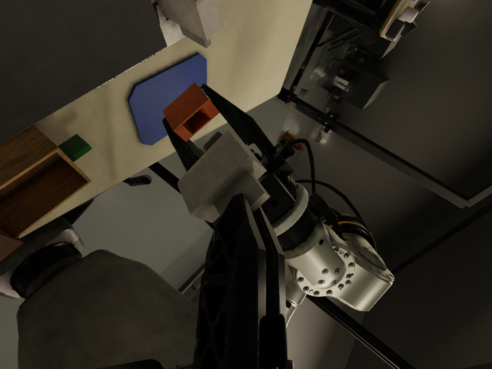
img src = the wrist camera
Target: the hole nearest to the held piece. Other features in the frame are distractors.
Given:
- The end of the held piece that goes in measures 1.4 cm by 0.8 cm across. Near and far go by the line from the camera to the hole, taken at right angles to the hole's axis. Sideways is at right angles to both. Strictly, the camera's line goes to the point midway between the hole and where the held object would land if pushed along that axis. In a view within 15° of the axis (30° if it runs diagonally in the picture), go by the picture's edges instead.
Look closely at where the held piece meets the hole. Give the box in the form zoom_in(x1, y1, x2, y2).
zoom_in(150, 100, 270, 220)
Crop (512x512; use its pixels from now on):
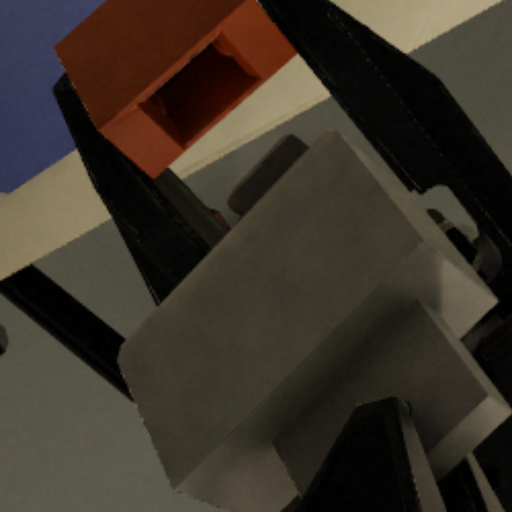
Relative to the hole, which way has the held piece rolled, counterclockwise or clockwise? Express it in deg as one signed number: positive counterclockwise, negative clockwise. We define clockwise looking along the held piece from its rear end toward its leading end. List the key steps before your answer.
Across its leading end, its midline runs from [240, 200] to [297, 139]
Matched to the hole, that would run from [236, 197] to [300, 142]
So it's rolled about 7° counterclockwise
So: +7
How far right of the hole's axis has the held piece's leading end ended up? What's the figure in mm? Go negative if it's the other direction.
+2.0
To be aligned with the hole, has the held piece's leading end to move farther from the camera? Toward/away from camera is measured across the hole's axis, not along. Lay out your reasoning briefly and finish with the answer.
Leading end at [268, 170], hole at [200, 90]
Gap along the axis ≈ 24.1 mm
Pushed straight in, it lands at [215, 91]
Its miss has a component of 8.5 px farther from the camera
Scale that way ≈ 5.41 px/mm
Offset = 8.5 / 5.41 = 1.6 mm
So: No
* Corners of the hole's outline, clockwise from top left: [142, 103], [219, 36], [257, 78], [182, 142]
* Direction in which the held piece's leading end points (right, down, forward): [-0.44, -0.64, 0.63]
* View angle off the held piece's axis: 39°
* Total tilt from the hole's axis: 1°
